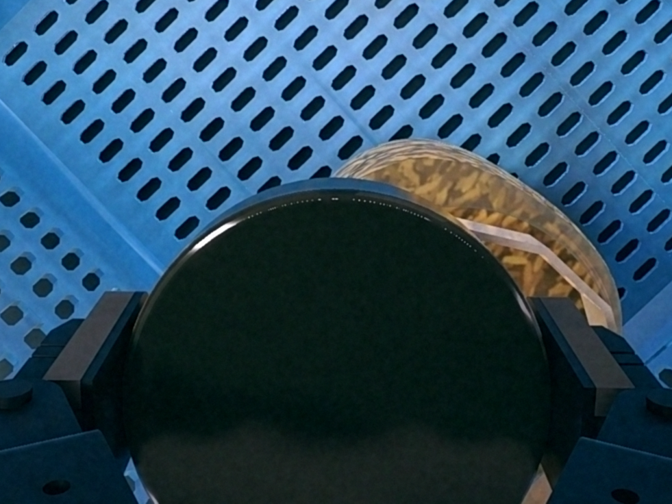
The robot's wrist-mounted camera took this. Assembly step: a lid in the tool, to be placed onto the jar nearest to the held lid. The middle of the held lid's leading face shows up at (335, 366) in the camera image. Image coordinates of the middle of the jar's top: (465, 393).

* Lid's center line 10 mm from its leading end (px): (335, 386)
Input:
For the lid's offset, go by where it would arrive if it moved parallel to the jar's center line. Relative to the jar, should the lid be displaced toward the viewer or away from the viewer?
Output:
Away from the viewer
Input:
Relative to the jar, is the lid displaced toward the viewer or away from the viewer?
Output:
Toward the viewer
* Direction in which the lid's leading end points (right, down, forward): [0.01, -0.11, 0.99]
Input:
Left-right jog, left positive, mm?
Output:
-20 mm
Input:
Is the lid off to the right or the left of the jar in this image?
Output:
The left
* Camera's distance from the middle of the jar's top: 16.1 cm
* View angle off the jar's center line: 20.6°
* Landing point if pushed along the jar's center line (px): (335, 358)
